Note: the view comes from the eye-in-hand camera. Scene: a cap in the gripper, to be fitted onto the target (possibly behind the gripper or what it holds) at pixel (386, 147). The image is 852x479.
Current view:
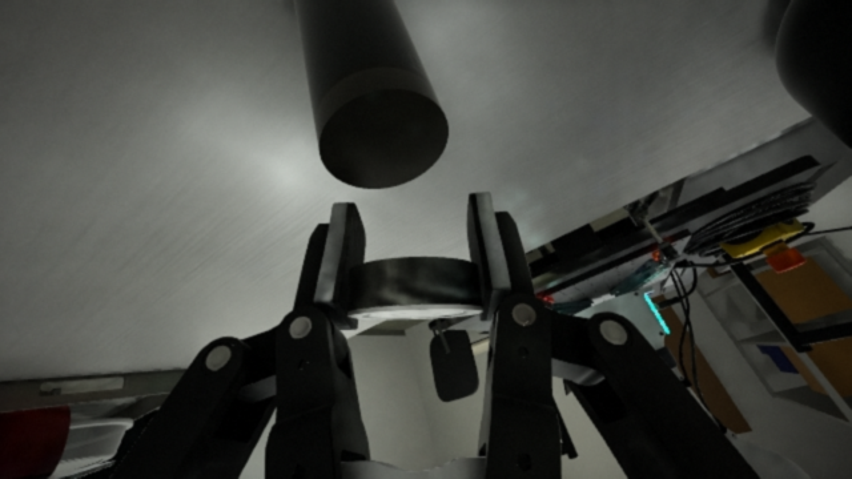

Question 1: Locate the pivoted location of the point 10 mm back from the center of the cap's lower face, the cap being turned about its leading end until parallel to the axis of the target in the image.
(423, 302)
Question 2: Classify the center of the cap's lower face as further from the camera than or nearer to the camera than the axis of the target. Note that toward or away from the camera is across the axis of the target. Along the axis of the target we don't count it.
further
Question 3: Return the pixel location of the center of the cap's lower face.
(414, 272)
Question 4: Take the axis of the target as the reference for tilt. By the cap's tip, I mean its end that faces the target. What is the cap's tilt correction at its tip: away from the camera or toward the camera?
The tip needs 9° away from the camera.
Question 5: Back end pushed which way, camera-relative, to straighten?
Toward the camera.
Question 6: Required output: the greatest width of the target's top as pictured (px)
131 px
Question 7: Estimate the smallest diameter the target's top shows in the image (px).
96 px
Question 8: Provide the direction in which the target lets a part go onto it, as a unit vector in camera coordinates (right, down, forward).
[-0.27, -0.85, 0.44]
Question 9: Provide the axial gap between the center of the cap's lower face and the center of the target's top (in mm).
35.3 mm
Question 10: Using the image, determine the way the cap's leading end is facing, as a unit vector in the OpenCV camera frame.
[-0.04, -0.95, 0.30]
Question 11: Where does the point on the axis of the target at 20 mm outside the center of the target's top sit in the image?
(402, 198)
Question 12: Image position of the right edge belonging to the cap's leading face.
(479, 269)
